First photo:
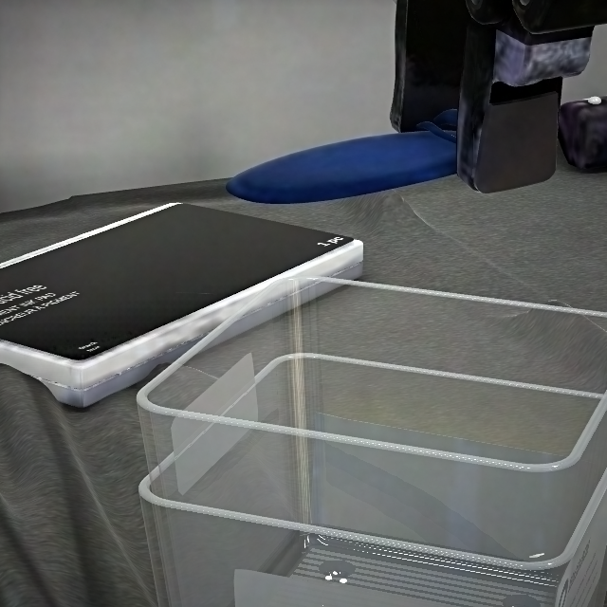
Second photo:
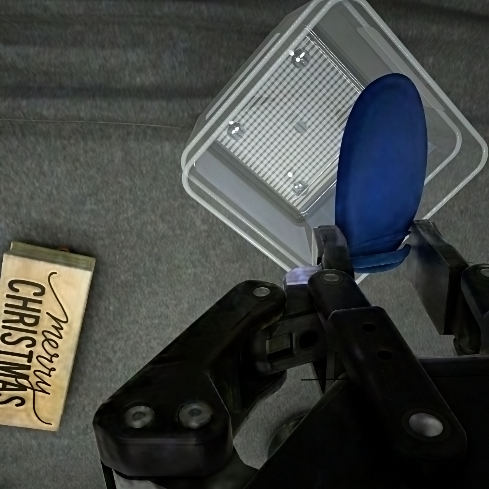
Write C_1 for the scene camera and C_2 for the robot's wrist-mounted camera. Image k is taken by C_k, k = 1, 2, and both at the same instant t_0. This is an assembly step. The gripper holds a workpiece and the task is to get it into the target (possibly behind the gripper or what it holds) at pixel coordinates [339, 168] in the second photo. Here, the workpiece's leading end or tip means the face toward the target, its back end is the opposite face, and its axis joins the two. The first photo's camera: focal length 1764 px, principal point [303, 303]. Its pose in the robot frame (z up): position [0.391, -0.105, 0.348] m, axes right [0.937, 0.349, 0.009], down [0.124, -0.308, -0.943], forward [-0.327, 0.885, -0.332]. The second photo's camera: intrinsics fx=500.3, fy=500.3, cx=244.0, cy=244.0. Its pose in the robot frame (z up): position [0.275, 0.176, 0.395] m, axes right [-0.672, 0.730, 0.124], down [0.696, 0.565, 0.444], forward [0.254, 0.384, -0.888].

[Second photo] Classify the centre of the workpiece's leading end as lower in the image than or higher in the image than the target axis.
higher
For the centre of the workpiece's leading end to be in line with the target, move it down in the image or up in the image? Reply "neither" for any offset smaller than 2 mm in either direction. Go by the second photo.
down
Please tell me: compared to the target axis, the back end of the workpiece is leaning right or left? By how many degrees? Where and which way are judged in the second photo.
8 deg left
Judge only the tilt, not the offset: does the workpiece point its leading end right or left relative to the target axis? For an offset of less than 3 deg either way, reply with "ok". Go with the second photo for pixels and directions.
right
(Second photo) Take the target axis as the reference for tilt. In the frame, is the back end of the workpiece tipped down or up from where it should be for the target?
up
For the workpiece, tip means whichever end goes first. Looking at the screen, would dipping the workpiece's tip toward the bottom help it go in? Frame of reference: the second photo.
No
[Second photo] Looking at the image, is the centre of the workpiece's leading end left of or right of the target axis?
left
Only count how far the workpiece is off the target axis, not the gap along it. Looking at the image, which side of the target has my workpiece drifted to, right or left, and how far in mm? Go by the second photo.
Left, 1.9 mm
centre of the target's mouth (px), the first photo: [405, 357]
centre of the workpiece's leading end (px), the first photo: [367, 166]
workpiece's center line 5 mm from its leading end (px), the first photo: [366, 145]
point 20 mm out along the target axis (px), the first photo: [408, 277]
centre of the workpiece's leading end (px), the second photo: [380, 179]
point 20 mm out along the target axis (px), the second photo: [354, 184]
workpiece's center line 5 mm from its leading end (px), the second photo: [384, 182]
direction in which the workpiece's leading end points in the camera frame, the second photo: [0.01, -0.34, 0.94]
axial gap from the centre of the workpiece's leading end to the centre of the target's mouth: 48.4 mm
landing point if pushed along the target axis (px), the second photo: [337, 140]
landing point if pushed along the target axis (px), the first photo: [363, 367]
